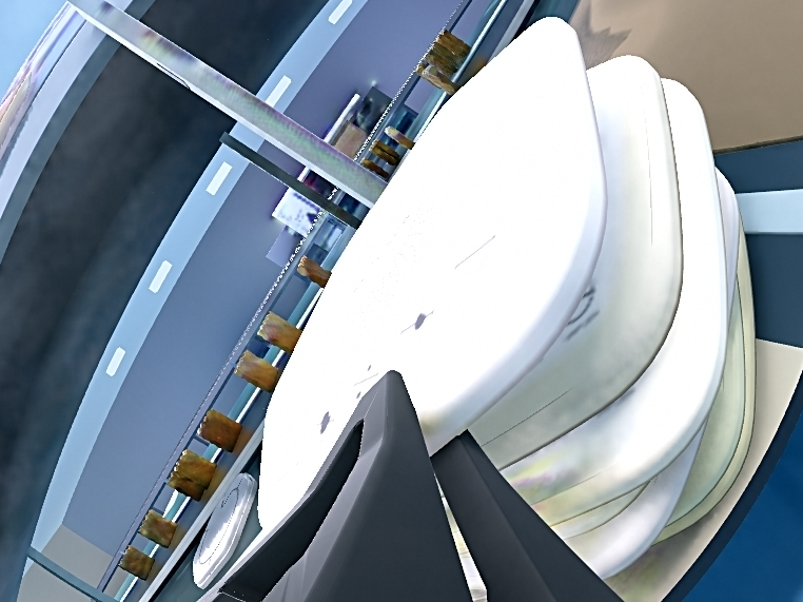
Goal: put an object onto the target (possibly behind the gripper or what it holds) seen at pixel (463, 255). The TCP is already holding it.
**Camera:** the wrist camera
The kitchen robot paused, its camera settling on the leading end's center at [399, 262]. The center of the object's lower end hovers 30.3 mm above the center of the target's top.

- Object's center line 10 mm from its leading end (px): [381, 252]
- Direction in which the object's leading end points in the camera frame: [0.84, 0.52, 0.11]
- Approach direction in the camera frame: [0.83, 0.54, 0.11]
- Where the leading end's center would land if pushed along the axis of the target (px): [449, 293]
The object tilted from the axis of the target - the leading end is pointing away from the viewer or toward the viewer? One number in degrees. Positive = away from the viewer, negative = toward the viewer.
0.0
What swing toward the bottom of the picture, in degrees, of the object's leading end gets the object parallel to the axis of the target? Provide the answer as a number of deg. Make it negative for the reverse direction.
+1.3
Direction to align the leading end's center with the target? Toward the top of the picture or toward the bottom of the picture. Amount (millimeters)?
20.4 mm up
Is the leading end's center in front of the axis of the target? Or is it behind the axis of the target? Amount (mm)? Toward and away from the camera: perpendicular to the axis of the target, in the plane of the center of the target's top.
11.9 mm in front
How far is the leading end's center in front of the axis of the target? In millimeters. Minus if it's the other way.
+11.9
